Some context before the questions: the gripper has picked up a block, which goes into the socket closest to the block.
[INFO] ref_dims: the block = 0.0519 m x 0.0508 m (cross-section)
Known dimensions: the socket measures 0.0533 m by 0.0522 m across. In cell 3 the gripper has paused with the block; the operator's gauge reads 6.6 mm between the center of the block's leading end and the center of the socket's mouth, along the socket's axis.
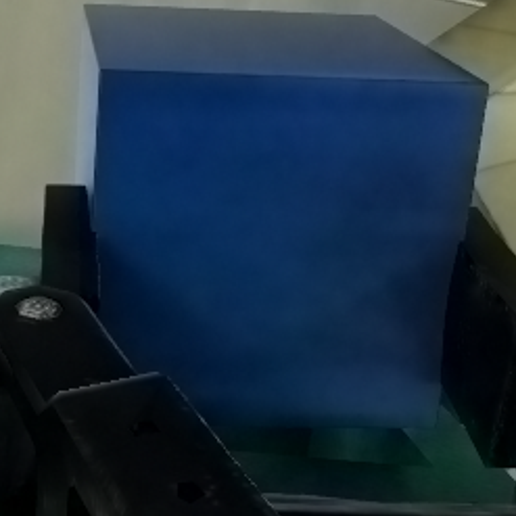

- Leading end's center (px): (231, 345)
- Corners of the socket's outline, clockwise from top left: (55, 314), (328, 341), (434, 467), (77, 437)
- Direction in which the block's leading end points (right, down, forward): [-0.05, 0.96, 0.29]
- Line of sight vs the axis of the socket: 69°
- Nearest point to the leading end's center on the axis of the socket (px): (228, 344)
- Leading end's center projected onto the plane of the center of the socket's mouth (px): (225, 383)
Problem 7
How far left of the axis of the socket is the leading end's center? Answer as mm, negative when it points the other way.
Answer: 0
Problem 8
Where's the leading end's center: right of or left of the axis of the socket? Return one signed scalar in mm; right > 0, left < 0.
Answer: 0
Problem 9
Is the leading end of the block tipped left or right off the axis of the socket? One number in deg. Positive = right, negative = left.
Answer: +4
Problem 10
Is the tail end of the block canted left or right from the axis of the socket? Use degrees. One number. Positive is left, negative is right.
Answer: +4
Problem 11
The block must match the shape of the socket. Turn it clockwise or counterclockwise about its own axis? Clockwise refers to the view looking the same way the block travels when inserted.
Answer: Counterclockwise
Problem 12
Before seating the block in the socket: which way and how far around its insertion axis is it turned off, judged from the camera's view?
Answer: clockwise 2°
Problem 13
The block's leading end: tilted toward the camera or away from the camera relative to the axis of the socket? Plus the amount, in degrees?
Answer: 8° away
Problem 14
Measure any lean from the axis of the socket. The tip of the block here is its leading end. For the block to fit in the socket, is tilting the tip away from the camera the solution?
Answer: No
